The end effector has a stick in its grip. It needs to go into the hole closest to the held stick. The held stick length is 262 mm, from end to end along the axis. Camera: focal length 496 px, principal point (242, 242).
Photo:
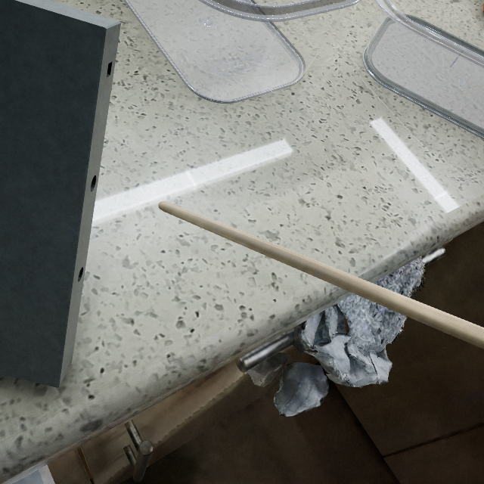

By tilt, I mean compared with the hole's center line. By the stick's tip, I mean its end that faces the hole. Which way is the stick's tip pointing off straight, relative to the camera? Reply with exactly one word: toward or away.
away
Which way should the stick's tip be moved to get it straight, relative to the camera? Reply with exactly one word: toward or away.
toward
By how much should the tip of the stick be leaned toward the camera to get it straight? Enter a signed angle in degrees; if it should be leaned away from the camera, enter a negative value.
5.3°
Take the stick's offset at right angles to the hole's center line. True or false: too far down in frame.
True
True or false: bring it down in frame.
False
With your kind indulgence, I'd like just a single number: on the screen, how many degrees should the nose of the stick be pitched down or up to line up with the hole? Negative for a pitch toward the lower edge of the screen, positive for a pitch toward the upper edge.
-7.0°
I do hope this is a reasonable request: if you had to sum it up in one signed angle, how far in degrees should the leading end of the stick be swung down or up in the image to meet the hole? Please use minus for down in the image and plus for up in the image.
-7.0°
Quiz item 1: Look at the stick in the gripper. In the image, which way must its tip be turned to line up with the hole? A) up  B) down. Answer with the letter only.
B
